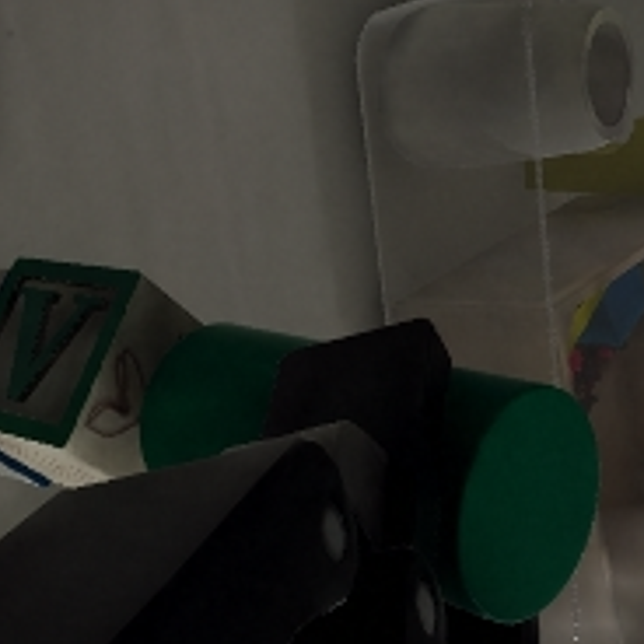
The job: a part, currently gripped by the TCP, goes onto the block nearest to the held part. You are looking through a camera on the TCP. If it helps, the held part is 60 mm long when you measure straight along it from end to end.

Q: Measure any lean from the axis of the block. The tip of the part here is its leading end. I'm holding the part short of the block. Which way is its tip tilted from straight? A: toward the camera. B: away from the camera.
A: B
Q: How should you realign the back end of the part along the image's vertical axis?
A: Tilt it up
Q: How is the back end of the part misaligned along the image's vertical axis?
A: Tilted down
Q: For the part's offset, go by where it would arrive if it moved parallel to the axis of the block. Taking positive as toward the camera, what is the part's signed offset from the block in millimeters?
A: -4 mm
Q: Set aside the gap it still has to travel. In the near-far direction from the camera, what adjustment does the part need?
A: Move it nearer the camera.
